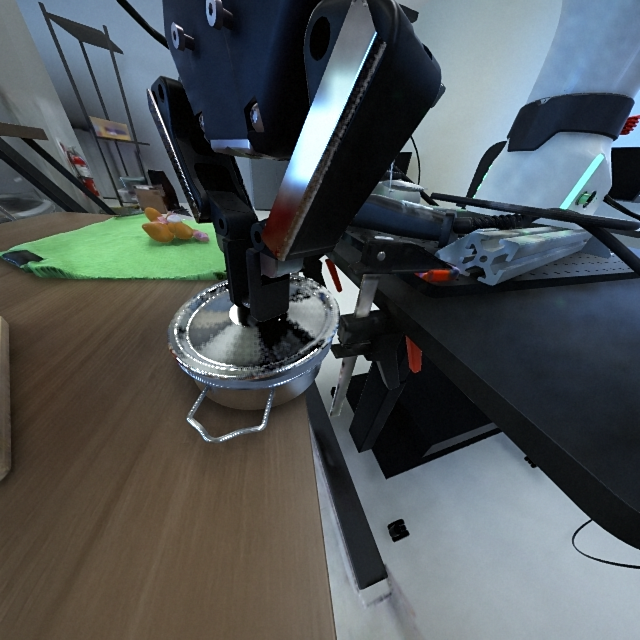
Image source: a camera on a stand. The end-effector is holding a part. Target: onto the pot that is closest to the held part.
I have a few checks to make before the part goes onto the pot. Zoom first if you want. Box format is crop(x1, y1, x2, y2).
crop(100, 210, 440, 550)
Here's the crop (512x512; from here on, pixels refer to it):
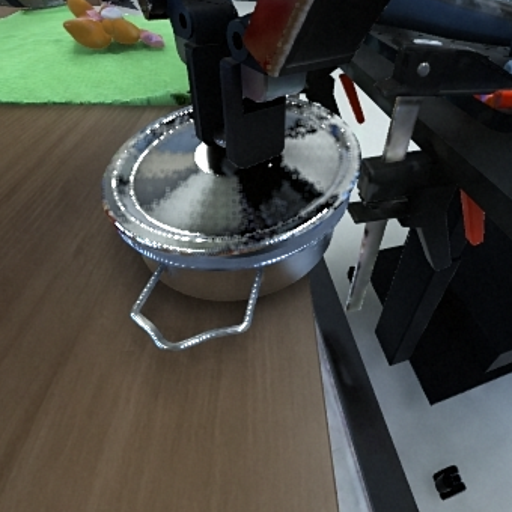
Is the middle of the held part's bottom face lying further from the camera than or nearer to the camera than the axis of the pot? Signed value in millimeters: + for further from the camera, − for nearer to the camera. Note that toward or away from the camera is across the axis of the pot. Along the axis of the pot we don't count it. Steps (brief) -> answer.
Lower end at (241, 157), pot at (240, 175)
Gap along the axis ≈ 12.2 mm
Pushed straight on, it lands at (243, 180)
Its miss has a component of 5.5 px nearer to the camera
Scale that way ≈ 1.38 px/mm
Offset = 5.5 / 1.38 = 4.0 mm
Final answer: -4.0
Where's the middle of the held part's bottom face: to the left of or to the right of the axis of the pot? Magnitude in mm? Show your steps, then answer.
Lower end at (241, 157), pot at (240, 175)
Gap along the axis ≈ 12.2 mm
Pushed straight on, it lands at (243, 180)
Its miss has a component of 2.2 px to the right
Scale that way ≈ 2.35 px/mm
Offset = 2.2 / 2.35 = 0.9 mm
Final answer: 0.9 mm right
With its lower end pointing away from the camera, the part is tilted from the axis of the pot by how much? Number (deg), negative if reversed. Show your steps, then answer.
If it were straight, the part would be seen about 56° from end-on
It's seen about 54° from end-on
Its top leans 56 - 54 = 2° nearer to the camera, so its lower end points further from the camera
Final answer: 2
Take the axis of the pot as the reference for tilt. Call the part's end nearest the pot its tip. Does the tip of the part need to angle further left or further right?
Further left
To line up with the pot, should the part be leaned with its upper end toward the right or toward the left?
Its upper end should be leaned toward the right.
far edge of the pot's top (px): (236, 122)
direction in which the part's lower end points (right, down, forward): [-0.01, 0.77, 0.63]
